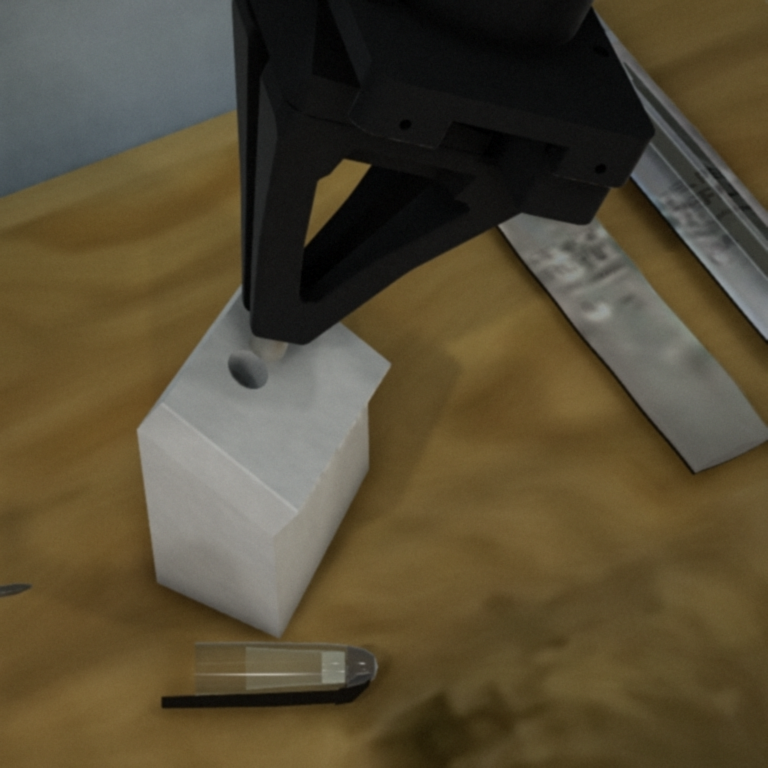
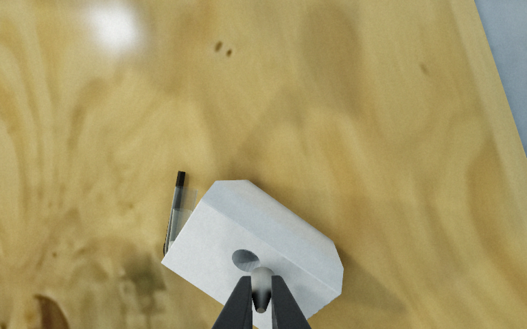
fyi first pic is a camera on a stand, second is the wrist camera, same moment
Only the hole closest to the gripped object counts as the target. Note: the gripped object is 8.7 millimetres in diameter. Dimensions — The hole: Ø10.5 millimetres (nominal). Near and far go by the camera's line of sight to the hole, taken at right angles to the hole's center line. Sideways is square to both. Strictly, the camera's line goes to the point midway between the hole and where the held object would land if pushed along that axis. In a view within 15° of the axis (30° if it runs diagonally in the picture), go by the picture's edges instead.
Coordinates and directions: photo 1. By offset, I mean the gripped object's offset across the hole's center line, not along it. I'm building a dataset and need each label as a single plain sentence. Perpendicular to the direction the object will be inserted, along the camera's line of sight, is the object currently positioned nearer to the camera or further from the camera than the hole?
It is positioned further from the camera.
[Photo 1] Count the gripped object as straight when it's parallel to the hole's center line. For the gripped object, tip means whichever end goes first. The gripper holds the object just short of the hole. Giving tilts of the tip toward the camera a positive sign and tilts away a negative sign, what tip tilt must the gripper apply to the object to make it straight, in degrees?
-8.8°
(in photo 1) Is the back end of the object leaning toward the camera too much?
No
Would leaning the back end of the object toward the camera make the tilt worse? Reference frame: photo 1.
No
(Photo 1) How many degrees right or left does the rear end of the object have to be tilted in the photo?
12.1° right.
